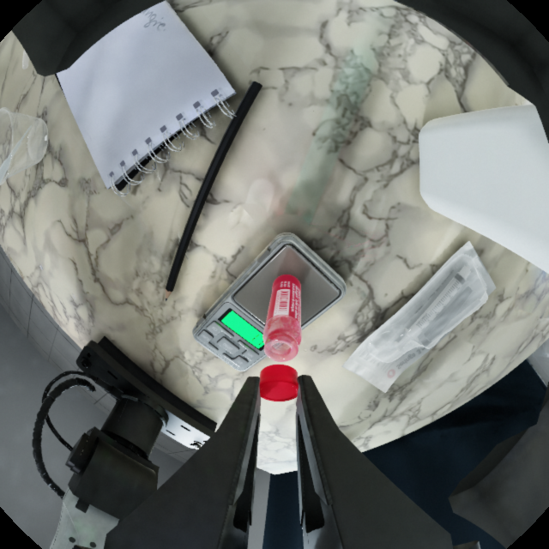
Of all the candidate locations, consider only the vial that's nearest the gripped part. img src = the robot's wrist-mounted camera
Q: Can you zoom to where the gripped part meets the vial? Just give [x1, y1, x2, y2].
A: [220, 300, 320, 400]
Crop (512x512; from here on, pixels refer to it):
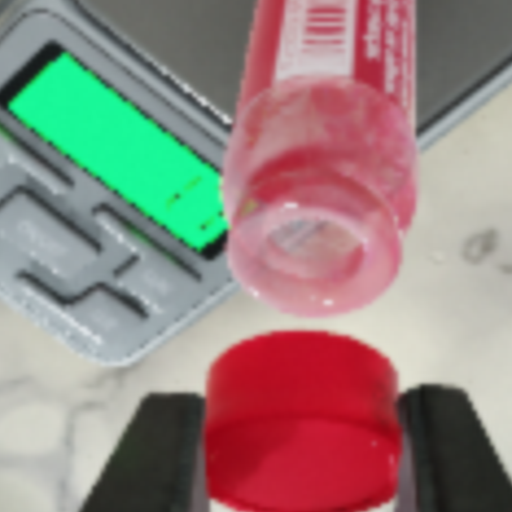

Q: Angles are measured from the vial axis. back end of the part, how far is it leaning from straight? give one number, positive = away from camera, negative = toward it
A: +8.1°

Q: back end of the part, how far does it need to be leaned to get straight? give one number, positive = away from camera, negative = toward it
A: -8.1°

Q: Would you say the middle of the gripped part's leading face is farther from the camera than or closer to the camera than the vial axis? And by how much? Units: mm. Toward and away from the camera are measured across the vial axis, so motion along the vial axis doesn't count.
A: Farther, 3.2 mm

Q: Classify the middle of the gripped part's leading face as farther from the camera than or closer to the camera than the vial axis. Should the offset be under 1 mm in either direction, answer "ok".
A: Farther

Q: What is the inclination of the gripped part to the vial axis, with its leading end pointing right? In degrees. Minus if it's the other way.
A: -3.9
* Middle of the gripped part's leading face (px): (302, 381)
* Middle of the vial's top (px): (313, 261)
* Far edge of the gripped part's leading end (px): (297, 429)
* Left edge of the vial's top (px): (224, 252)
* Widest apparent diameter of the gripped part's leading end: 193 px
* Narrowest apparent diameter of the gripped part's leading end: 102 px
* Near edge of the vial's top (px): (319, 194)
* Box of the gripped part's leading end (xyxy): [206, 327, 398, 429]
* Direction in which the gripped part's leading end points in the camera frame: [0.02, -0.56, 0.83]
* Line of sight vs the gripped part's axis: 57.3 degrees
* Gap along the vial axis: 11.4 mm
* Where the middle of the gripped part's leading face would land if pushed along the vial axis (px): (311, 287)
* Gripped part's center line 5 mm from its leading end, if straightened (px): (298, 427)
